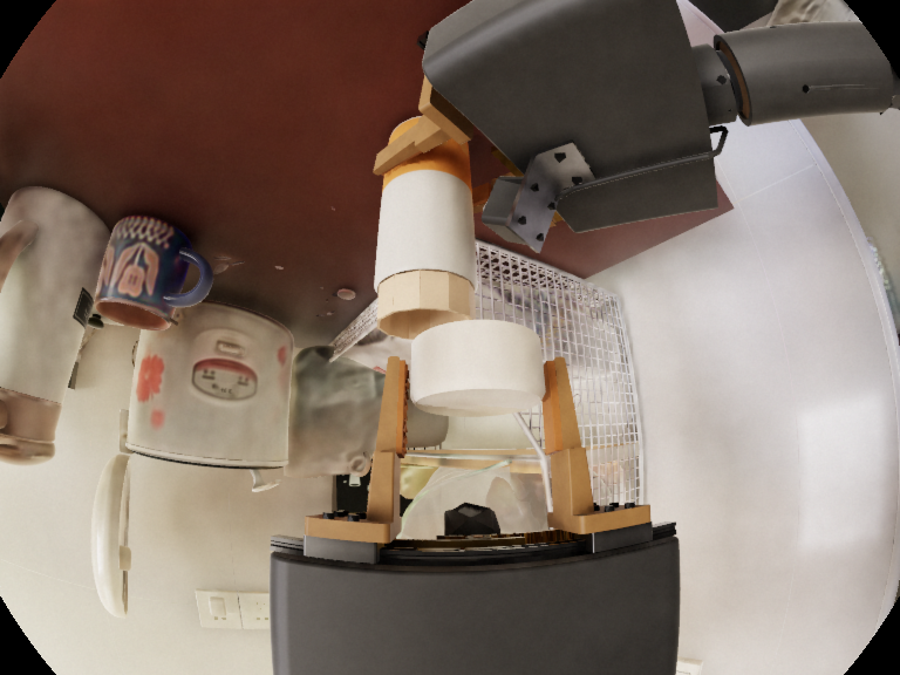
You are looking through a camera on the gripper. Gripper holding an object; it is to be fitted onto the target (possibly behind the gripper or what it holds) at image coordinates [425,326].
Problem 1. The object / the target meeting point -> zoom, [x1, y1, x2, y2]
[320, 190, 720, 590]
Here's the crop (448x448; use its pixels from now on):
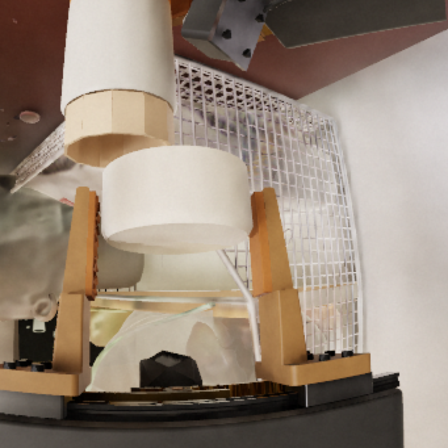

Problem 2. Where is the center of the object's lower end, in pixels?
(175, 177)

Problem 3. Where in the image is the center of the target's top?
(118, 153)

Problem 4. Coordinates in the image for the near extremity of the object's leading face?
(180, 145)

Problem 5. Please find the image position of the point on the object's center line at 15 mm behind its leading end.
(176, 217)

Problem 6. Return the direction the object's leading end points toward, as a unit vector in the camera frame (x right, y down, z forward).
[-0.01, -0.92, 0.40]

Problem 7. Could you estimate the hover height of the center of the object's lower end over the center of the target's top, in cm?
1.8

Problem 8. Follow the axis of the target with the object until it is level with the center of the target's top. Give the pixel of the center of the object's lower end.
(173, 131)

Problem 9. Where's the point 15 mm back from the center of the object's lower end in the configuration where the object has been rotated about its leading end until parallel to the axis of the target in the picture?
(176, 218)

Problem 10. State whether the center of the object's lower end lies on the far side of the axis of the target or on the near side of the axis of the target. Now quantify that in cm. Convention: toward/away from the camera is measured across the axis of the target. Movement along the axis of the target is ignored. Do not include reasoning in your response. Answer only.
2.4 cm to the near side

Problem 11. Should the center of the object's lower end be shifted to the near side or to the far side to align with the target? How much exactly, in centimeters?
2.4 cm to the far side

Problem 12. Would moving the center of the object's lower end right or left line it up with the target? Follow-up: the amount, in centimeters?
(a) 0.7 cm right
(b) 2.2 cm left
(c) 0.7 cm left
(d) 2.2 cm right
b

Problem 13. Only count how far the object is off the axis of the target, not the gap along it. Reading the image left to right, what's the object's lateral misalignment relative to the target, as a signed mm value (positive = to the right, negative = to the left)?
+22 mm

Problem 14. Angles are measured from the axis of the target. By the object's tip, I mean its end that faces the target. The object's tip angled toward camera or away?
away

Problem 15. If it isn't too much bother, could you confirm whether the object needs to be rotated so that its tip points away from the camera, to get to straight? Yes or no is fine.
No
